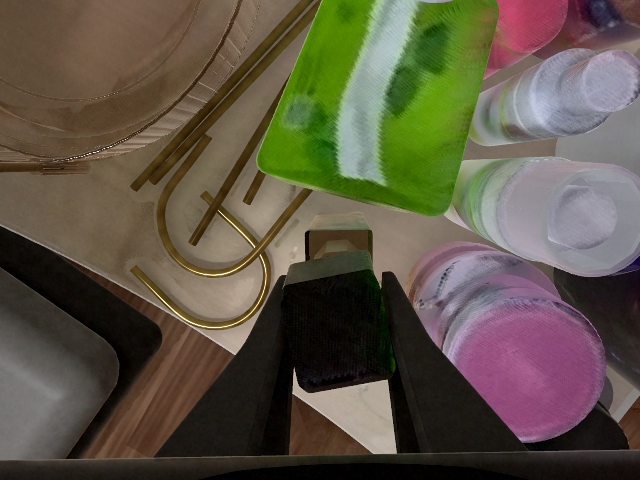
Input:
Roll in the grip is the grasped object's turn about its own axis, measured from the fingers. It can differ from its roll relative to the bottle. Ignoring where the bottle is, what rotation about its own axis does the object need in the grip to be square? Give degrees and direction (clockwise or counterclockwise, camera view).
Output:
9° clockwise

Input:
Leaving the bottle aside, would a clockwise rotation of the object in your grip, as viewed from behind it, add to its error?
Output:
No

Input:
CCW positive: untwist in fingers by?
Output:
-9°
